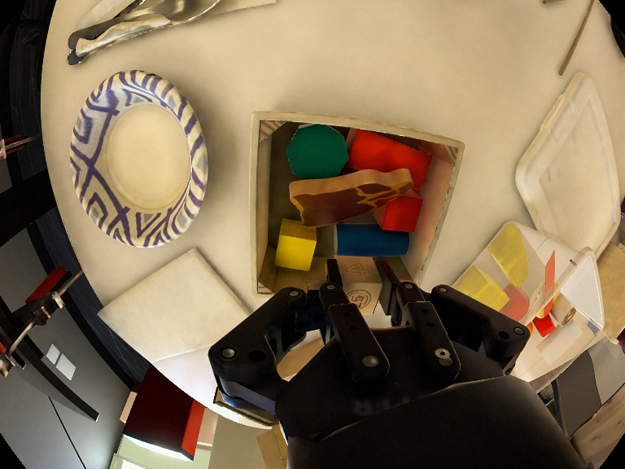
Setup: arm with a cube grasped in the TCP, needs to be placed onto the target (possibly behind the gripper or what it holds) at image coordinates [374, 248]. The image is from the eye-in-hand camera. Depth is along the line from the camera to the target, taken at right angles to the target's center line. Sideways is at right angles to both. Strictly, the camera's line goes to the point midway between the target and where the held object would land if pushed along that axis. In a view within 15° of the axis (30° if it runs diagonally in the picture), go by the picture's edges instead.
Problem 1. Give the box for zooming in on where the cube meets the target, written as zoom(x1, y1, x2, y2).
zoom(200, 160, 430, 390)
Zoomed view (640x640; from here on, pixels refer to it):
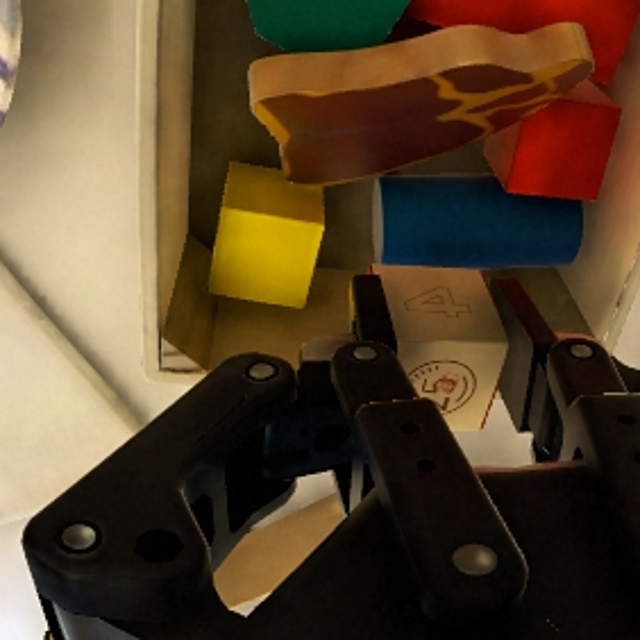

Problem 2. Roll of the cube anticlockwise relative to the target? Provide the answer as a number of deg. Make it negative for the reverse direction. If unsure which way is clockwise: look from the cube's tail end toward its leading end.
-6.1

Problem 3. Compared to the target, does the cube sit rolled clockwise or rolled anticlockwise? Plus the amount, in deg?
Clockwise, 6.1 degrees

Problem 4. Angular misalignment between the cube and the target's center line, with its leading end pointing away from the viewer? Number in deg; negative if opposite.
-1.6

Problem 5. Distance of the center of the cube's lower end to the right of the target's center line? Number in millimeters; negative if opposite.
-24

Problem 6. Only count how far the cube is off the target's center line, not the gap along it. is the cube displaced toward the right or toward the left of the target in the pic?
toward the left

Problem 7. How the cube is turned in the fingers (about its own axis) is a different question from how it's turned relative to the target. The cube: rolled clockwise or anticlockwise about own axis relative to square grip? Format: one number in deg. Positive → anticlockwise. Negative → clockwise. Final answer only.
-4.9
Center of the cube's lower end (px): [415, 311]
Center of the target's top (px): [486, 246]
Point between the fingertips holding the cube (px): [430, 311]
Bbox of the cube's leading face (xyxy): [352, 262, 481, 353]
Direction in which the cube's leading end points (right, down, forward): [-0.04, -0.49, 0.87]
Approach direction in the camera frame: [-0.02, -0.47, 0.88]
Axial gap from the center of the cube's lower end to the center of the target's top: 24 mm
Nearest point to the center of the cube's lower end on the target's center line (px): [506, 293]
